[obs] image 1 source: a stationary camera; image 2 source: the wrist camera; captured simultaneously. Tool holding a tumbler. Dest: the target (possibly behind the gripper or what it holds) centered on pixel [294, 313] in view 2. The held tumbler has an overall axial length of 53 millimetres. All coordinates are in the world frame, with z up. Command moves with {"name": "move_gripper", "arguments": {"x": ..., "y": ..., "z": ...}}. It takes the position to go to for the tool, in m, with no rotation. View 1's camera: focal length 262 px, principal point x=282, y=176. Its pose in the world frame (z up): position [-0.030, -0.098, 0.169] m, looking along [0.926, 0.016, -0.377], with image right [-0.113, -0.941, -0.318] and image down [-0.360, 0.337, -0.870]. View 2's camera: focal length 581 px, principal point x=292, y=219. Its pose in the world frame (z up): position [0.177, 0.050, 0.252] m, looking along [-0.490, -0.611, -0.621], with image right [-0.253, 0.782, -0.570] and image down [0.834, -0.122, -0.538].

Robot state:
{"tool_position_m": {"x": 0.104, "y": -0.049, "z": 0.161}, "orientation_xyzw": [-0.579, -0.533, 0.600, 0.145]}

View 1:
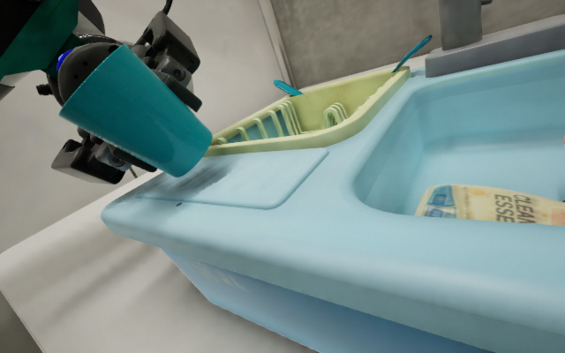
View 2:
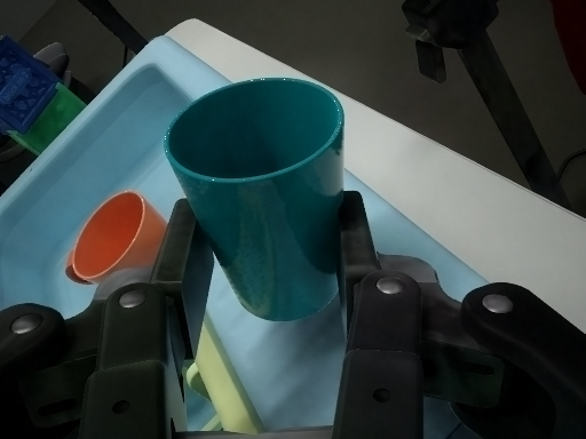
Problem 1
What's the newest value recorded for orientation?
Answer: [-0.579, -0.533, 0.600, 0.145]
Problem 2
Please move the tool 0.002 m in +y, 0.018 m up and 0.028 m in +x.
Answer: {"name": "move_gripper", "arguments": {"x": 0.132, "y": -0.047, "z": 0.179}}
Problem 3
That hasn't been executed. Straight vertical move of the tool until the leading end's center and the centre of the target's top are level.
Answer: {"name": "move_gripper", "arguments": {"x": 0.104, "y": -0.049, "z": 0.146}}
